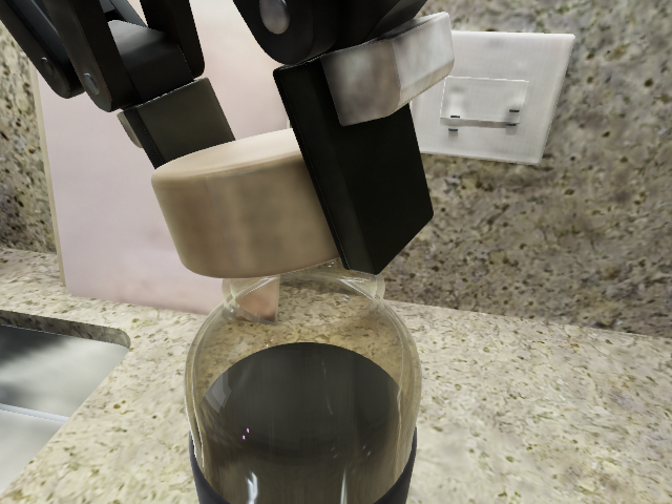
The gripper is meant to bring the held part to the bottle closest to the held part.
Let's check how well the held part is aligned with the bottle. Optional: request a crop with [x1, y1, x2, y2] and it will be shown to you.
[30, 60, 410, 440]
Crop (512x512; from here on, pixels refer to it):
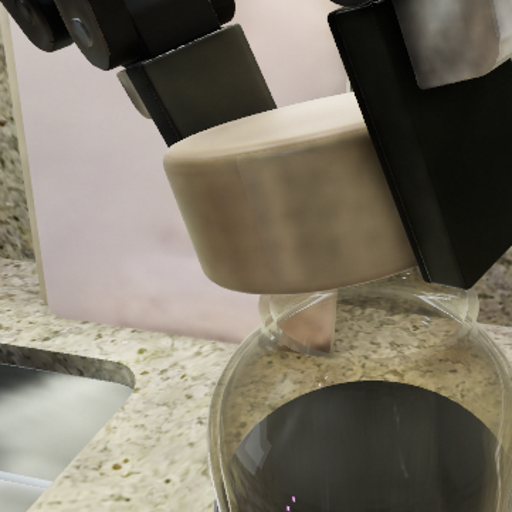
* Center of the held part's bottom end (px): [350, 232]
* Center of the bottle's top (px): [370, 295]
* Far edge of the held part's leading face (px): [355, 194]
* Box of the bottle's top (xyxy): [257, 245, 480, 365]
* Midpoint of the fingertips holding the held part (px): [367, 247]
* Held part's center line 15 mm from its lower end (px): [329, 149]
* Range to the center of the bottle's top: 10.7 cm
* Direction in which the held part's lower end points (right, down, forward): [0.19, 0.91, 0.38]
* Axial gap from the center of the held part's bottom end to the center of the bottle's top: 13.8 mm
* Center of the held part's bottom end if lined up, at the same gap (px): [370, 229]
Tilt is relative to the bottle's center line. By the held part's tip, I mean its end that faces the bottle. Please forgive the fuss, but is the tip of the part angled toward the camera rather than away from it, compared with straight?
Yes
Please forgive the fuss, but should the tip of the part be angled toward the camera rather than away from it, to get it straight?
No
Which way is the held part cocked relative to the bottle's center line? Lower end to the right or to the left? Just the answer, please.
Right
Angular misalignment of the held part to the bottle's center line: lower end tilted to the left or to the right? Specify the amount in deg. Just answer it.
12 degrees right
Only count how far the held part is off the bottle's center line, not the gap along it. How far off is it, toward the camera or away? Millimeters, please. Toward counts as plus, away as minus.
+1.2 mm
